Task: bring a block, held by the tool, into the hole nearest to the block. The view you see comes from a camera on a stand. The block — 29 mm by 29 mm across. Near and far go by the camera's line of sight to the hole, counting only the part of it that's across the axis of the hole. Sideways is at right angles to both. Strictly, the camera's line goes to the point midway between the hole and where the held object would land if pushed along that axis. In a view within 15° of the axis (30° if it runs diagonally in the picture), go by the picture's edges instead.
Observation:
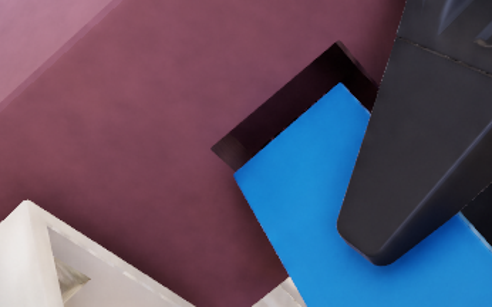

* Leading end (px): x=323, y=164
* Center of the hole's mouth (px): x=317, y=140
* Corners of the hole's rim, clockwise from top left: x=209, y=148, x=339, y=39, x=418, y=132, x=298, y=228
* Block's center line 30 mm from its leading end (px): x=392, y=260
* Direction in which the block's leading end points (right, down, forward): [-0.23, -0.50, 0.84]
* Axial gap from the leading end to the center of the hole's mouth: 2.7 mm
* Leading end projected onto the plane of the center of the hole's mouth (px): x=317, y=157
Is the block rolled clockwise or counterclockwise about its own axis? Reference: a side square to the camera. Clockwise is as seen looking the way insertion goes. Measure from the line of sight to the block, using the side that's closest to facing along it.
Counterclockwise
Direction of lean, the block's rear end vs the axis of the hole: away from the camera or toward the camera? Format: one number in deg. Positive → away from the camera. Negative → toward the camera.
0
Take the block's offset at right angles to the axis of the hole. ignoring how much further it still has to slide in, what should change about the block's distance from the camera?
make it closer
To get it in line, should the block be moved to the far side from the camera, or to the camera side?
To the camera side, 4.1 mm.
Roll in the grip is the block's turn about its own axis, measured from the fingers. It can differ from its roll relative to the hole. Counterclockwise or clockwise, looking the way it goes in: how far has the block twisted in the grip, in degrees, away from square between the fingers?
counterclockwise, 6 degrees
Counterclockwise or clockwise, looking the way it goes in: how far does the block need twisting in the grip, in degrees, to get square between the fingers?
clockwise, 6 degrees
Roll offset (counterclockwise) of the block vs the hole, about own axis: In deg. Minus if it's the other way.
1
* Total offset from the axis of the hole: 4.6 mm
